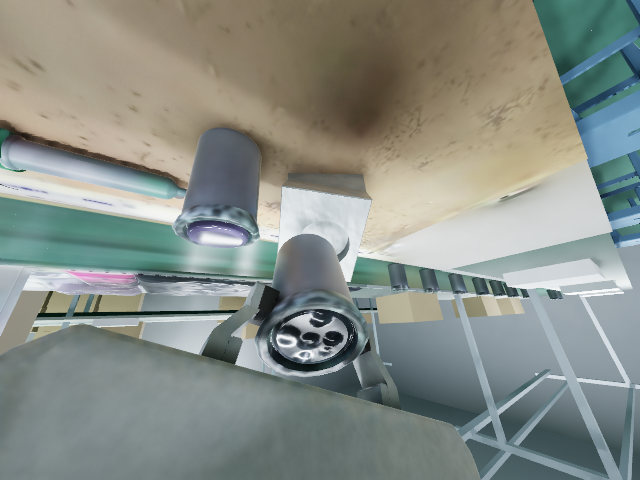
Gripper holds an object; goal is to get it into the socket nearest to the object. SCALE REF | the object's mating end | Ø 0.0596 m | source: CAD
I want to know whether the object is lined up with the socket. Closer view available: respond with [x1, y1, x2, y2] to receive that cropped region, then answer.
[190, 180, 400, 390]
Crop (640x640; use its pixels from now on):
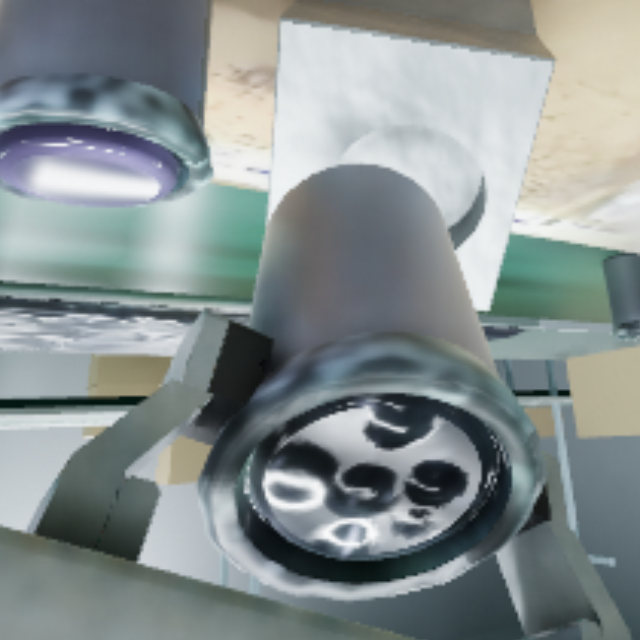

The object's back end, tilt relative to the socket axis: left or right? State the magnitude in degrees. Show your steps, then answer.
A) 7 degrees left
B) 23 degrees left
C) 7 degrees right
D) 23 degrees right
Leading end at [356, 241]
50 mm back along its center line: [364, 341]
If it were straight, that would be at [340, 343]
The difference has a component of 23.7 px right
At about 3.86 px/mm, that's 23.7 / 3.86 = 6.1 mm
Its back end leans asin(6.1 / 50) = 7° that way, so its leading end points left
=> C

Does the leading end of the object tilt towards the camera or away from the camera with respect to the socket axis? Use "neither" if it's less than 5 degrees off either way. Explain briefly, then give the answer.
If it were straight, the object would be seen about 32° from end-on
It's seen about 31° from end-on
Its back end leans 32 - 31 = 1° towards the camera, so its leading end points away from the camera
=> neither

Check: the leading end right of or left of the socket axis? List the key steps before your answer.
Leading end at [356, 241], socket at [407, 198]
Gap along the axis ≈ 35.4 mm
Pushed straight in, it lands at [364, 192]
Its miss has a component of 43.8 px left
Scale that way ≈ 2.6 px/mm
Offset = 43.8 / 2.6 = 16.8 mm
=> left

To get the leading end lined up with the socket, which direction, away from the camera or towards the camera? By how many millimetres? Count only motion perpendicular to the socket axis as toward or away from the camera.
0.8 mm away
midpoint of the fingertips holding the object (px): [379, 395]
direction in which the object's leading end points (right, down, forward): [-0.10, -0.43, 0.90]
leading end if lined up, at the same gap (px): [407, 247]
